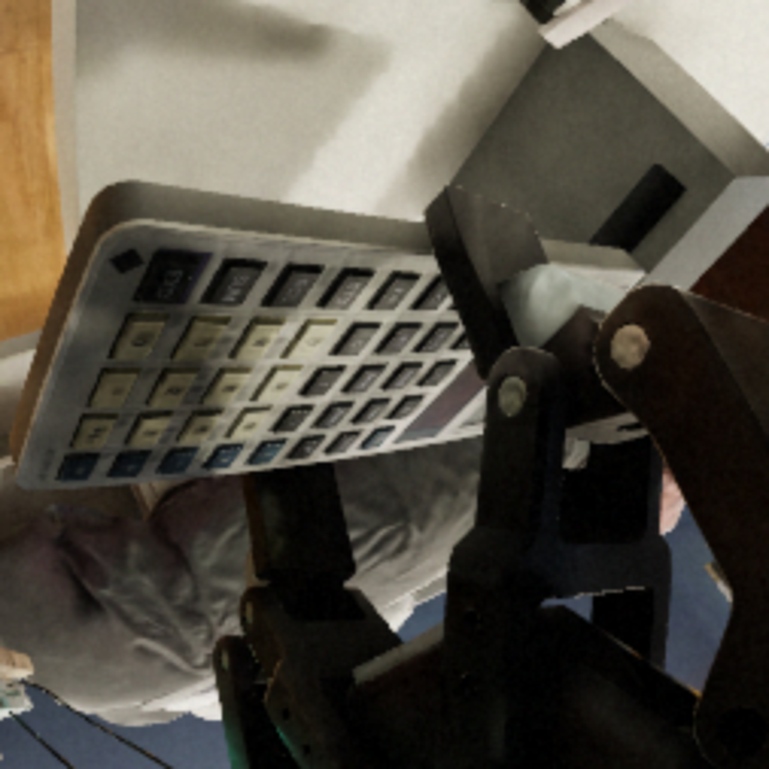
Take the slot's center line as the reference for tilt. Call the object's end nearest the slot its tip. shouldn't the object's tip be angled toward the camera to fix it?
yes

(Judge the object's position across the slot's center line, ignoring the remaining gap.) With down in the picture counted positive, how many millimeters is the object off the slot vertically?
21 mm

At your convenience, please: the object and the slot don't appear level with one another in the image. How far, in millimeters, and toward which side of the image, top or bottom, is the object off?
Toward the bottom, 21 mm

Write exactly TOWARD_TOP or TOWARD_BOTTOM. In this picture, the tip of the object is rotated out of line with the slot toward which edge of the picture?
TOWARD_BOTTOM

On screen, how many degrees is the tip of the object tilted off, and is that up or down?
8°, down

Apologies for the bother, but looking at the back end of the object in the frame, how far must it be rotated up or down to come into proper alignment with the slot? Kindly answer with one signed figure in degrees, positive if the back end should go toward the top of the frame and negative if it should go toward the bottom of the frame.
-8°
